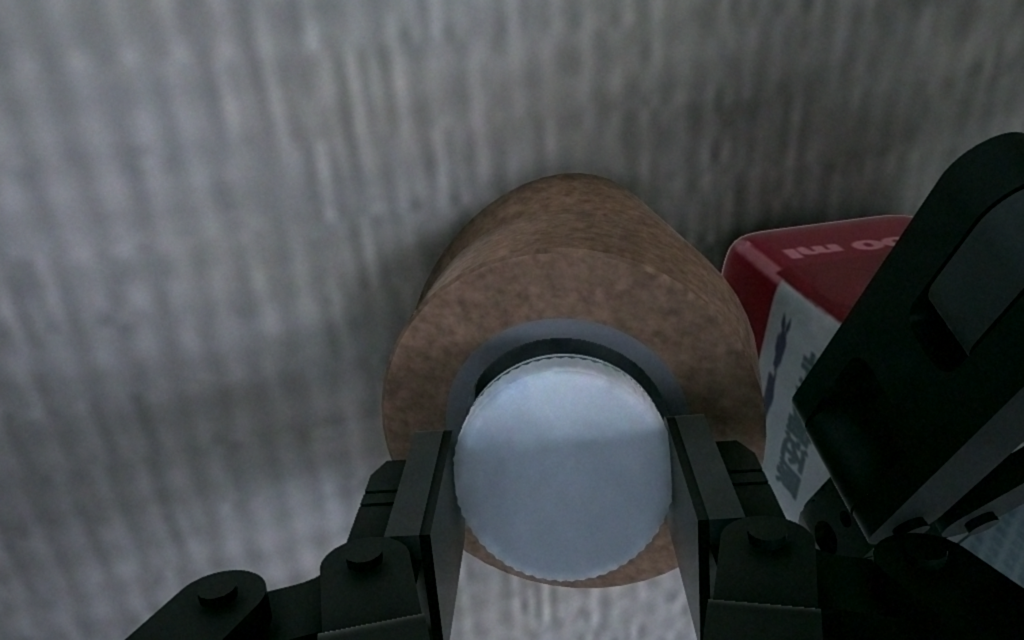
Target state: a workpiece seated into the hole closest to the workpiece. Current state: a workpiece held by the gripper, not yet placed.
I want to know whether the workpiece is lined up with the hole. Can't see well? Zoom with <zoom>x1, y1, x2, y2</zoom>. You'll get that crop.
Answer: <zoom>390, 260, 770, 640</zoom>
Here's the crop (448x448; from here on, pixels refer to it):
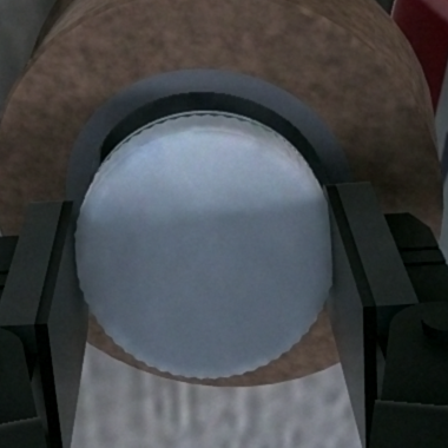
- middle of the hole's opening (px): x=208, y=203
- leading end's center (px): x=205, y=231
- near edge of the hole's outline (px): x=235, y=95
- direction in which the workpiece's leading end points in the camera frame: [0.05, -0.12, 0.99]
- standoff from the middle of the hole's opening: 9.0 mm
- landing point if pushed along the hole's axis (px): x=212, y=203

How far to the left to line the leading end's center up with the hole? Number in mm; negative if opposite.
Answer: 0.5

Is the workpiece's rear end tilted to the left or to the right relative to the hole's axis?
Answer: right

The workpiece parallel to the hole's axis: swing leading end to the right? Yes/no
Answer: yes

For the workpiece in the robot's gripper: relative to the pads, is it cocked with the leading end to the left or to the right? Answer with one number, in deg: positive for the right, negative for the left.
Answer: 0

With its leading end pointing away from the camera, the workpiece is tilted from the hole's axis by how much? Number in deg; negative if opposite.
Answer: 18

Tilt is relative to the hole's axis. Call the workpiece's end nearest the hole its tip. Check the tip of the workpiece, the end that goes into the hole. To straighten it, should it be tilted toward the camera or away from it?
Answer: Toward the camera

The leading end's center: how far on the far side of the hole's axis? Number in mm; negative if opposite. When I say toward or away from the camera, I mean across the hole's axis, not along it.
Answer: -0.2
